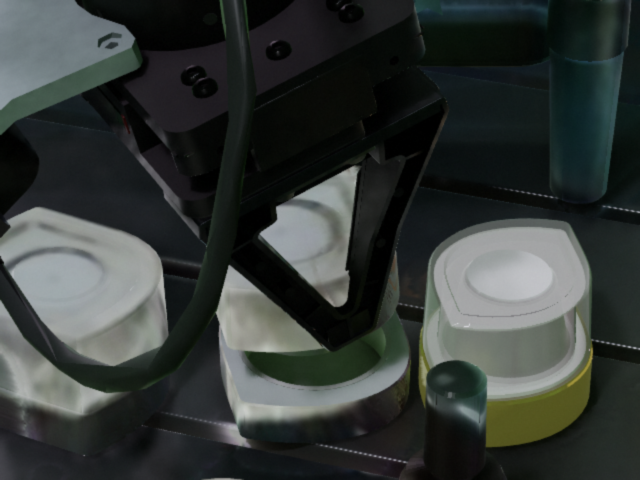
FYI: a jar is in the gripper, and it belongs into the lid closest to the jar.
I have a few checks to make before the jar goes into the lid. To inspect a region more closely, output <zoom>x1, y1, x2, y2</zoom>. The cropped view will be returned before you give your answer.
<zoom>130, 180, 430, 480</zoom>
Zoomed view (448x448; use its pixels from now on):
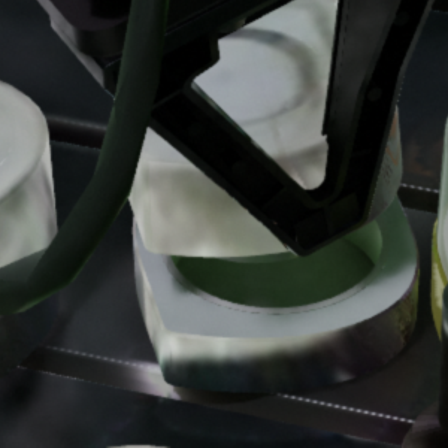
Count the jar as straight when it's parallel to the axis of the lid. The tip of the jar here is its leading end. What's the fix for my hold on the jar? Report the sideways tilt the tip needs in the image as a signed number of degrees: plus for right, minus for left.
-3°
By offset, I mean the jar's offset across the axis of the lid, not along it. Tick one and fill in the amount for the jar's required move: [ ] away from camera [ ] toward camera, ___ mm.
Toward camera, 3.8 mm
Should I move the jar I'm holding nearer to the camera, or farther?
I should move it nearer.
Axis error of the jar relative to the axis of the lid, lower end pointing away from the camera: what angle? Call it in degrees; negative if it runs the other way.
1
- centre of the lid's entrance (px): (275, 240)
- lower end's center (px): (261, 199)
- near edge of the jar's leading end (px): (262, 263)
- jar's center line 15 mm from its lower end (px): (257, 132)
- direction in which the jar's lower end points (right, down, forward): [0.05, 0.80, 0.59]
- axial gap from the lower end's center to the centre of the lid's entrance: 6.1 mm
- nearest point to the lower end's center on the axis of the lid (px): (275, 212)
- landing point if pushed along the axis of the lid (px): (261, 227)
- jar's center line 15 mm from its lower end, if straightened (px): (261, 131)
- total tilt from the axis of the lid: 3°
